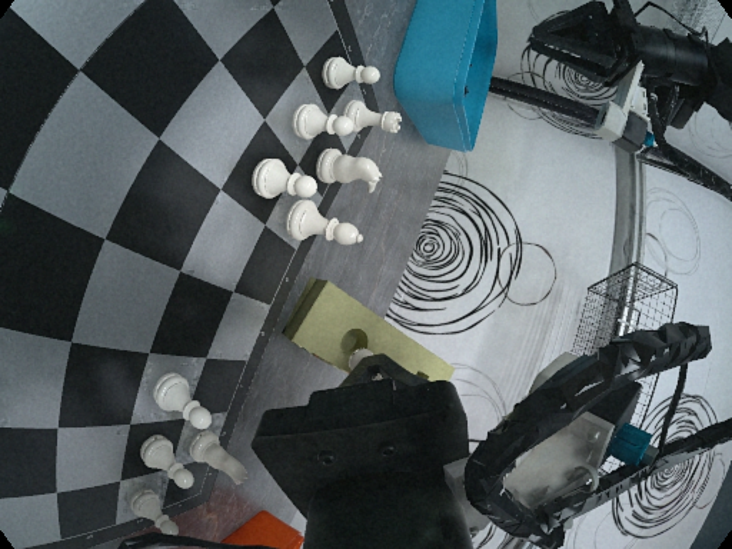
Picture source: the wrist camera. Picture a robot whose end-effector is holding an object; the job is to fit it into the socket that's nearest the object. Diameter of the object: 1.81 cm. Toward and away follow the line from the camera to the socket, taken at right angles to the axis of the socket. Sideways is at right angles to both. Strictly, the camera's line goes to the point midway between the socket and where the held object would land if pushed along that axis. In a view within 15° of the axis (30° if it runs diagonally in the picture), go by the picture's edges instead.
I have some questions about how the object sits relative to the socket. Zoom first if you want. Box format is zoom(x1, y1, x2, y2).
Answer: zoom(270, 290, 420, 440)
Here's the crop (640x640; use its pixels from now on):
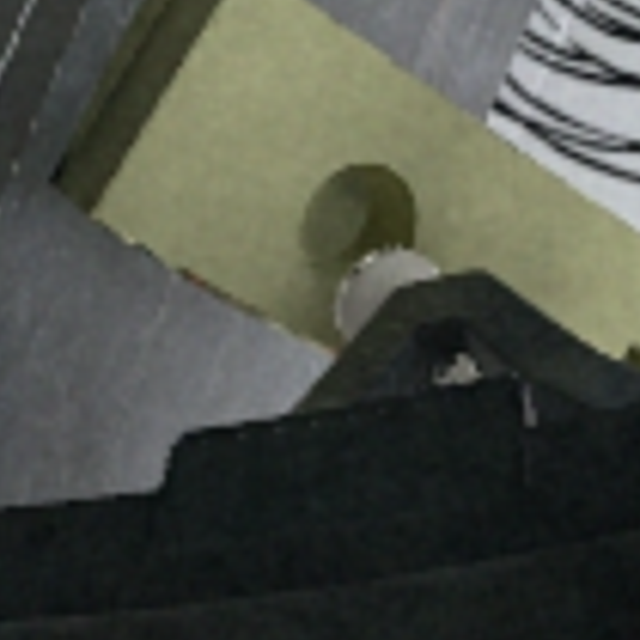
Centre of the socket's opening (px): (360, 226)
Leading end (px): (381, 297)
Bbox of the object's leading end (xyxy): [331, 245, 430, 348]
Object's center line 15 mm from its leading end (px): (430, 332)
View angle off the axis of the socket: 31°
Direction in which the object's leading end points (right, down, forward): [-0.50, -0.12, 0.86]
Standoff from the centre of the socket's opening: 6 mm
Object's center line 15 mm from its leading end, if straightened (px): (429, 325)
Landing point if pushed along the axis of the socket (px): (363, 286)
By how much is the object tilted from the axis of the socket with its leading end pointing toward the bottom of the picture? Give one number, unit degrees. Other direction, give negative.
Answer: -4
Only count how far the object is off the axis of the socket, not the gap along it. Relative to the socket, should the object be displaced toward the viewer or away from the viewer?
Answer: Toward the viewer
